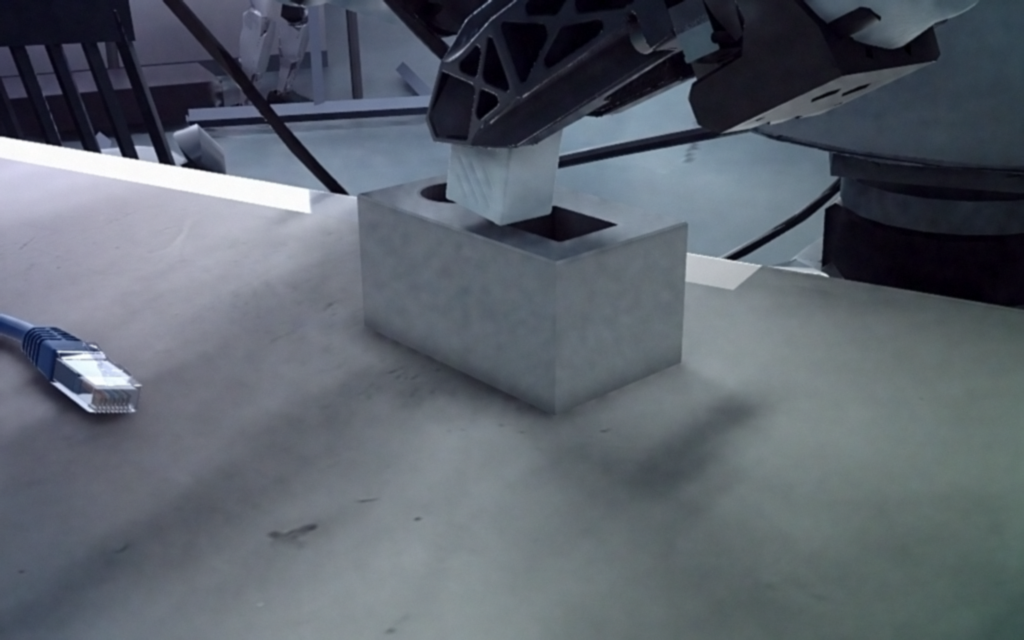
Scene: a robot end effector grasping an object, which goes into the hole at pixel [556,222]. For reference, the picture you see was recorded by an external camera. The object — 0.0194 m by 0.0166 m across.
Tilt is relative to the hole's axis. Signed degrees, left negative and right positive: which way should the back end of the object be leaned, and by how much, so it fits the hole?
-7°
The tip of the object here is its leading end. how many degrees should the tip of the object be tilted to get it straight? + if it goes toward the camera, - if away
+4°
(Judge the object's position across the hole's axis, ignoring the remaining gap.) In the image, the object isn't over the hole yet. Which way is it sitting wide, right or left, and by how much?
Left, 14 mm
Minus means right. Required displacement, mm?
-14 mm
